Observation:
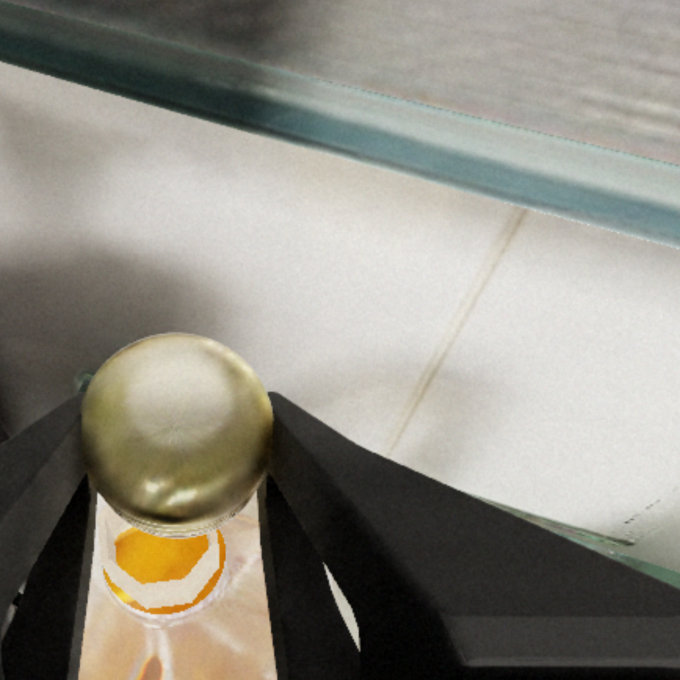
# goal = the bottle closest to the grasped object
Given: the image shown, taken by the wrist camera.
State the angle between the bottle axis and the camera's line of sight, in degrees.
18

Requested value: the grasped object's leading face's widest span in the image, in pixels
174

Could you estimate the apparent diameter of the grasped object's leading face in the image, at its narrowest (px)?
170

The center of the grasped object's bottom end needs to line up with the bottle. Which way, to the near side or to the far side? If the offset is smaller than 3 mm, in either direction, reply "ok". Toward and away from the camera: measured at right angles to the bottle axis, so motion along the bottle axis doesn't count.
near side

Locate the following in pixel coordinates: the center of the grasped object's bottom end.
x=177, y=451

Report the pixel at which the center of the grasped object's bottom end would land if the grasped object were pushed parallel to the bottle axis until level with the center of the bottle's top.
x=182, y=493

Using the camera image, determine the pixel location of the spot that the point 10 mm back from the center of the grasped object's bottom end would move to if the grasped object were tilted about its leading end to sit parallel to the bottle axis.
x=174, y=424

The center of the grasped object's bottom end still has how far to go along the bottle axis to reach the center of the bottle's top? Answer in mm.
19.4 mm

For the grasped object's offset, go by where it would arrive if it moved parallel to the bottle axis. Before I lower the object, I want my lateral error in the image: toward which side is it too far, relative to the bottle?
The right.

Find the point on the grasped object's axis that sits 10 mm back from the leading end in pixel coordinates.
x=178, y=439

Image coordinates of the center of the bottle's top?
x=157, y=530

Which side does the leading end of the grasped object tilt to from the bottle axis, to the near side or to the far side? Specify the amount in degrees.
15 deg to the far side

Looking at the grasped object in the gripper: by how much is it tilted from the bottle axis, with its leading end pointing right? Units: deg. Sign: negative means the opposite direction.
-1
